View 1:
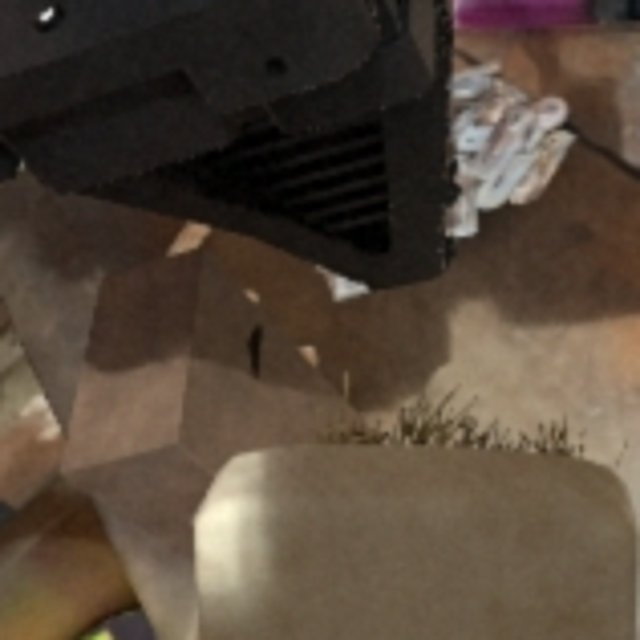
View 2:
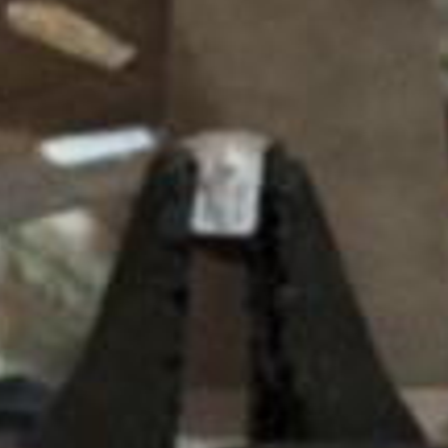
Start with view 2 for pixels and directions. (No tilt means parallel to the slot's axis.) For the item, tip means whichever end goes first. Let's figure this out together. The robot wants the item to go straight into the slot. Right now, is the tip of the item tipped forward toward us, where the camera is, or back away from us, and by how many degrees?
Back away from us, 5 degrees.

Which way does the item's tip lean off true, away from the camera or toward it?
Away

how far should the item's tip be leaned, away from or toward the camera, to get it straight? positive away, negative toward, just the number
-5°

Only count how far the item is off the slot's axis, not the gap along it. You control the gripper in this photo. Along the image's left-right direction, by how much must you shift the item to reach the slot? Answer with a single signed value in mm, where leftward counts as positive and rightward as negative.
-2 mm

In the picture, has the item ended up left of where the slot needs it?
Yes

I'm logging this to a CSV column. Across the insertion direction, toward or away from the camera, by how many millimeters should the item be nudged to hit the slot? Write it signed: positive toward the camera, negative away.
-9
